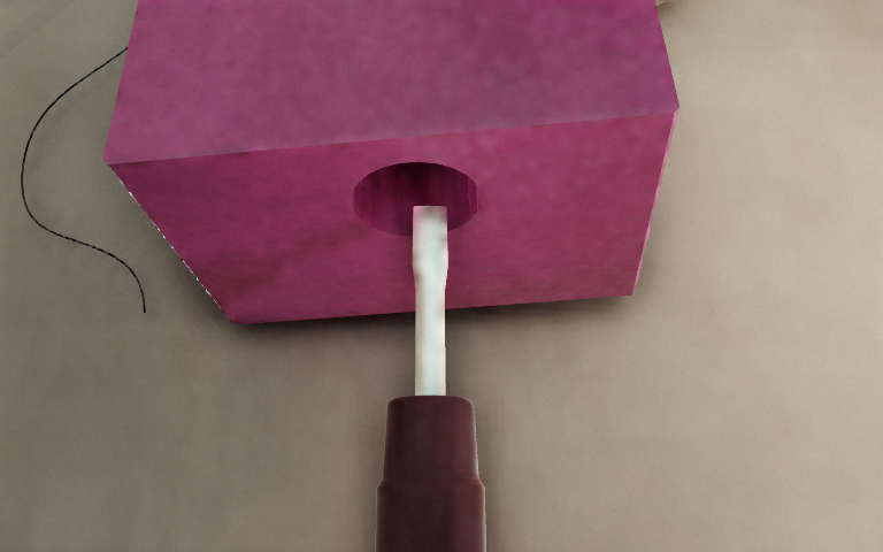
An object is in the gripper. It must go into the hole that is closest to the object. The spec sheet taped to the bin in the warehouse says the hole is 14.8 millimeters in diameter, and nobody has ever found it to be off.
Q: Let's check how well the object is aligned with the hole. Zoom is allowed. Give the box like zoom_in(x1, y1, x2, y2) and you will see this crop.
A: zoom_in(190, 70, 620, 500)
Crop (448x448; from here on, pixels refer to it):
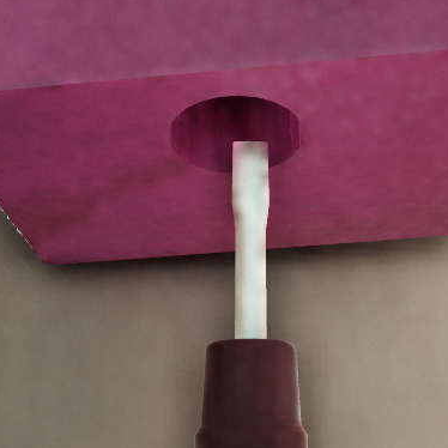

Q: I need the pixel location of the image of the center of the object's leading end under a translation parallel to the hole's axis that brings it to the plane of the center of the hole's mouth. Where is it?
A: (250, 138)

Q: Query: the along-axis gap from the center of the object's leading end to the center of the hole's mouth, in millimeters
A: 0.5

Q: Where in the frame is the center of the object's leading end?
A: (250, 142)

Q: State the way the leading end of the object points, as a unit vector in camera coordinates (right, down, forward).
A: [-0.01, -0.96, 0.29]

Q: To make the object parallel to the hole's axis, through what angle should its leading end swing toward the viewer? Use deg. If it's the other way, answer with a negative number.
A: -12

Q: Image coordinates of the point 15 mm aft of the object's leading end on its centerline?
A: (250, 276)

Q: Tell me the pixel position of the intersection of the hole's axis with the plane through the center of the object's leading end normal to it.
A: (236, 141)

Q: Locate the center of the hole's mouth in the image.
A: (236, 137)

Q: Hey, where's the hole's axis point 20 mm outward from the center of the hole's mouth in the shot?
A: (239, 306)

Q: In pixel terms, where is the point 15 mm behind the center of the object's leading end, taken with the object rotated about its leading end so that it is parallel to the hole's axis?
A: (253, 265)

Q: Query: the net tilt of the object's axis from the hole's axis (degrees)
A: 12
